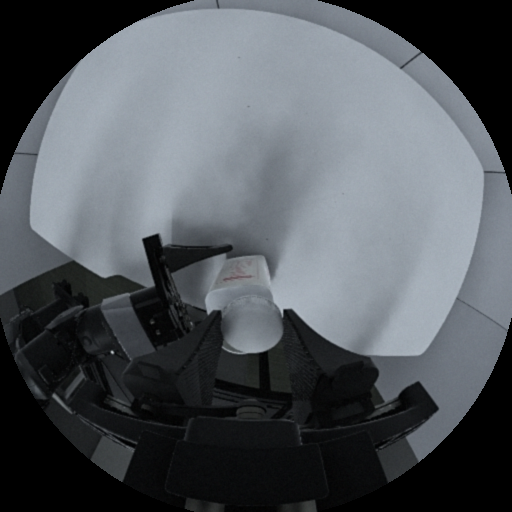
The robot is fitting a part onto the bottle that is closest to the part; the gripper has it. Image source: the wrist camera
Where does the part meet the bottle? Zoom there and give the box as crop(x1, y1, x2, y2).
crop(180, 230, 330, 380)
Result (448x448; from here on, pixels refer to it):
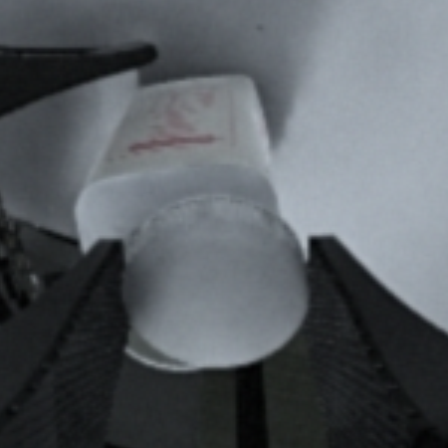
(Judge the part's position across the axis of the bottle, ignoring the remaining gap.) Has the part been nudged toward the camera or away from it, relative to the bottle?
Toward it
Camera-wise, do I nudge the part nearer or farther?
farther
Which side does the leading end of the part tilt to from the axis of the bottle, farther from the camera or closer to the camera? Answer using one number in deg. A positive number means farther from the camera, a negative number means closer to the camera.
+1
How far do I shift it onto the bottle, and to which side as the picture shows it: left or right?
8.6 mm to the left
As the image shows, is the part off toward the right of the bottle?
Yes
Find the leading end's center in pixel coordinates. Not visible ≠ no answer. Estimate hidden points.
(216, 272)
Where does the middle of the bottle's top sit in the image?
(175, 321)
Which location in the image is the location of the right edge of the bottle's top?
(249, 326)
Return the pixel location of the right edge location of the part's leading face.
(304, 277)
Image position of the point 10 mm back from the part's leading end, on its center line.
(216, 299)
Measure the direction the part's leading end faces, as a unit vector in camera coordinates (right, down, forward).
[-0.01, -0.23, 0.97]
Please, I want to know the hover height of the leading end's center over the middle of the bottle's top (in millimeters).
2.6
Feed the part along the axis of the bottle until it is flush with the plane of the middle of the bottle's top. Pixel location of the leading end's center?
(216, 266)
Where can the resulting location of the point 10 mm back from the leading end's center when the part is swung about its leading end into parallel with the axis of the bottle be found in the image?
(216, 300)
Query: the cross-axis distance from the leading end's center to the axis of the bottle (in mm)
19.6
